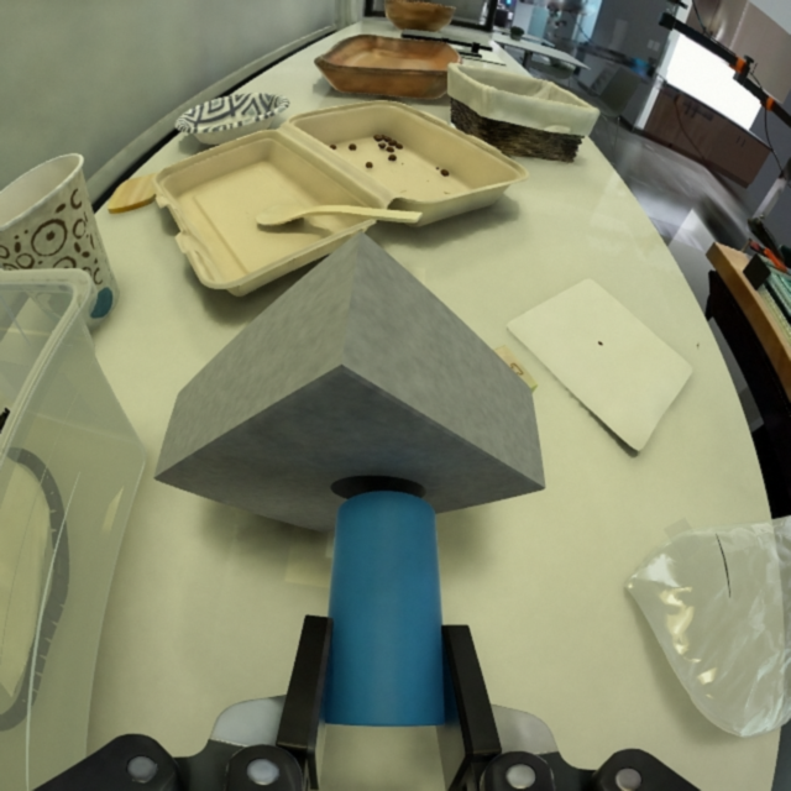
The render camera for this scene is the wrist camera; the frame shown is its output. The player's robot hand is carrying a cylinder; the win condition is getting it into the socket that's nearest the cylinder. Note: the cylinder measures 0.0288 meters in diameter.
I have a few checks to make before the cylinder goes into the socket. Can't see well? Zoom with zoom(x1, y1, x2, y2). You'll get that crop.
zoom(200, 331, 660, 791)
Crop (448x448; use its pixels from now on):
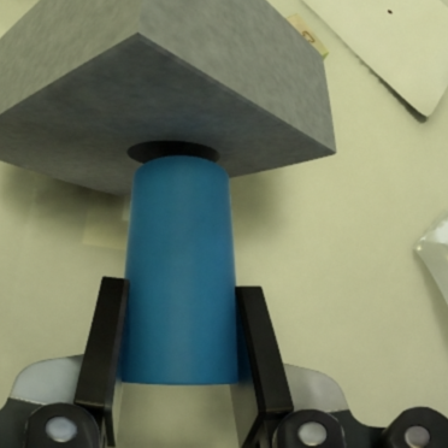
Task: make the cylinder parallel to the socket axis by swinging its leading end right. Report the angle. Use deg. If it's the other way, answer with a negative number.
1
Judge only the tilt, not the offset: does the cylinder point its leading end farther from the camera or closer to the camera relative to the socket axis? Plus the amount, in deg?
16° farther
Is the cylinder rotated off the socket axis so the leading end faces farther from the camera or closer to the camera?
farther
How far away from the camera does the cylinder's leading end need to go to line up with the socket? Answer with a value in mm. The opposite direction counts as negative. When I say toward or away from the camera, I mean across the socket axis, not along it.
5.9
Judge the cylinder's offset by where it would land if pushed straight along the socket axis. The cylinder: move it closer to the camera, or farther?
Farther
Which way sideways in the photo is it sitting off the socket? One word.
right
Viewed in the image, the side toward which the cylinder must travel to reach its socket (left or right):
Left
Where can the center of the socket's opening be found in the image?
[173, 156]
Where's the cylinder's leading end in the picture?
[181, 181]
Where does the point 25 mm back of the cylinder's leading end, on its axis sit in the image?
[180, 259]
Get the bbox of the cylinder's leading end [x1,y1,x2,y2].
[133, 154, 229, 202]
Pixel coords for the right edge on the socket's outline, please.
[220, 157]
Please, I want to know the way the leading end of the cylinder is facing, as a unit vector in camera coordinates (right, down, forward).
[0.00, -0.67, 0.74]
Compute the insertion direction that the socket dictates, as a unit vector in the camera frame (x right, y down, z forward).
[0.03, -0.85, 0.52]
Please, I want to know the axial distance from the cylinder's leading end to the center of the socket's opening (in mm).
9.6
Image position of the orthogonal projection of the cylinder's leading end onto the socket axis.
[172, 185]
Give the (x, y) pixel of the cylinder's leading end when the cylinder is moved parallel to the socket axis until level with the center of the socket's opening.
[182, 150]
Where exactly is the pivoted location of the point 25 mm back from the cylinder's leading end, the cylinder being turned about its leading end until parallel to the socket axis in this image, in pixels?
[178, 264]
